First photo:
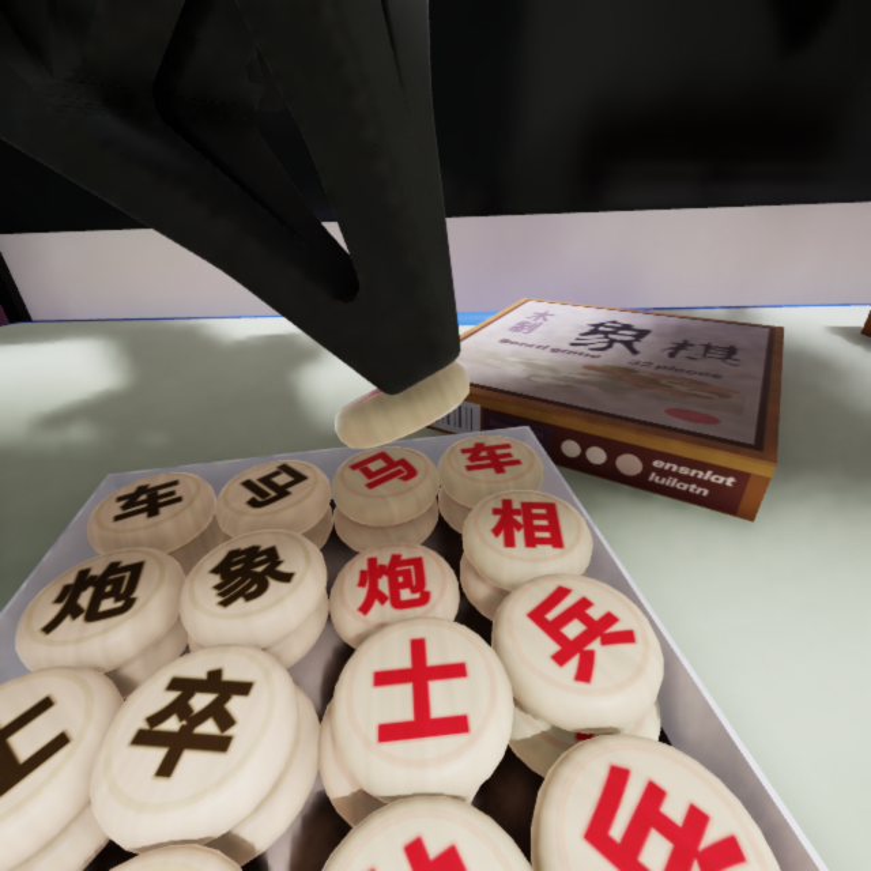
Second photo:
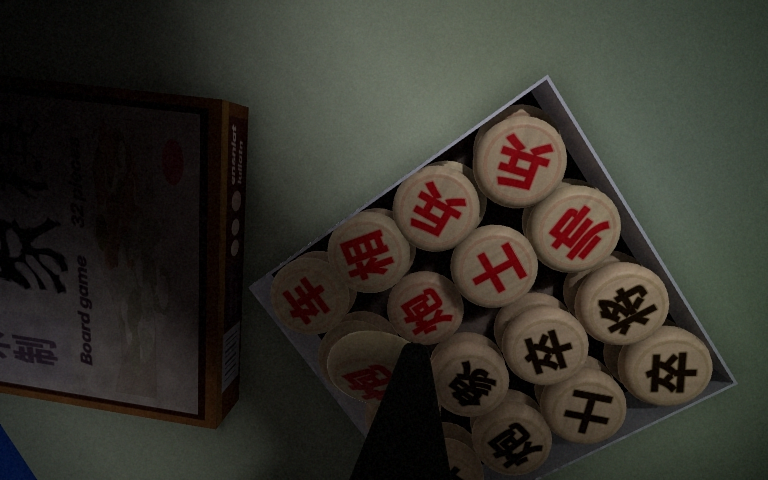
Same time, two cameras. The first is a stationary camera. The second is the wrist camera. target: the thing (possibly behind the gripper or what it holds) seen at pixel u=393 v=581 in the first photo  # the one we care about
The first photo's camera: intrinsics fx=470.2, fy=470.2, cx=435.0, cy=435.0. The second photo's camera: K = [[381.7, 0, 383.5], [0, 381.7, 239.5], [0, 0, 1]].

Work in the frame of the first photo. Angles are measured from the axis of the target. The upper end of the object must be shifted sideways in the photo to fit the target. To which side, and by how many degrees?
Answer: Right, 20°
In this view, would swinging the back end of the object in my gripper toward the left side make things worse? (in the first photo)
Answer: Yes
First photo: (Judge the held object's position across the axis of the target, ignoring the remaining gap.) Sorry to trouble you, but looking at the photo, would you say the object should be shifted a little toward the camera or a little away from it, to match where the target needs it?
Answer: toward
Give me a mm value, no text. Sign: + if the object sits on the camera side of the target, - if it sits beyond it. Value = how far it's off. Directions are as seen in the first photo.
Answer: -10
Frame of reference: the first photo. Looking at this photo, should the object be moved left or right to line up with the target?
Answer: It should be moved left.
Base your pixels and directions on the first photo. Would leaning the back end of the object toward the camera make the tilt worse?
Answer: No
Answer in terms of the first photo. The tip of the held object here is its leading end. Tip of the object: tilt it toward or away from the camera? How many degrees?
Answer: Away, 20°
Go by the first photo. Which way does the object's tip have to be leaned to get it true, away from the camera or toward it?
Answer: Away
